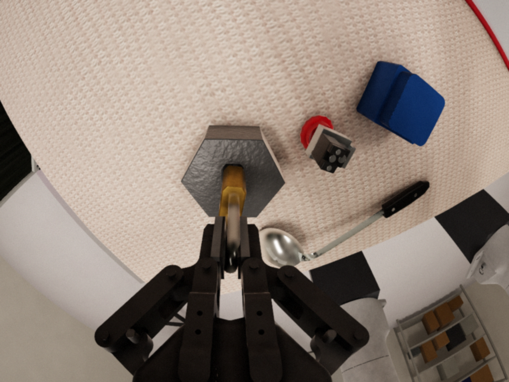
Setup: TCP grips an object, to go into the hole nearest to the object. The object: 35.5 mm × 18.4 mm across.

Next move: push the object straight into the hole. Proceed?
Not yet. Roll the object 8° counterclockwise, as seen from its tail end. Move the object 1.6 mm away from the camera. Then slide it straight in.

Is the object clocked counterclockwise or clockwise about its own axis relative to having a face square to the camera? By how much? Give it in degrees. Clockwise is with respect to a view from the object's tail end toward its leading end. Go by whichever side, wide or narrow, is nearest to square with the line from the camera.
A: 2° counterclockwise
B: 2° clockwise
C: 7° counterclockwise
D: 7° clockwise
D

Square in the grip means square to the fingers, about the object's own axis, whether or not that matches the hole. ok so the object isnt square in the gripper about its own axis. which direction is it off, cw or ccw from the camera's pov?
cw

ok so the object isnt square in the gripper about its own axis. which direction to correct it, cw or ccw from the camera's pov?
ccw
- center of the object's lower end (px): [232, 183]
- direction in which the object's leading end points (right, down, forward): [-0.07, -0.57, 0.82]
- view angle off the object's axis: 33°
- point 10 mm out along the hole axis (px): [232, 188]
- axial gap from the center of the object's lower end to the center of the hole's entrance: 3.7 mm
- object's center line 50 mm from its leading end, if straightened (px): [231, 221]
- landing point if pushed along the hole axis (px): [232, 180]
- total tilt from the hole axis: 1°
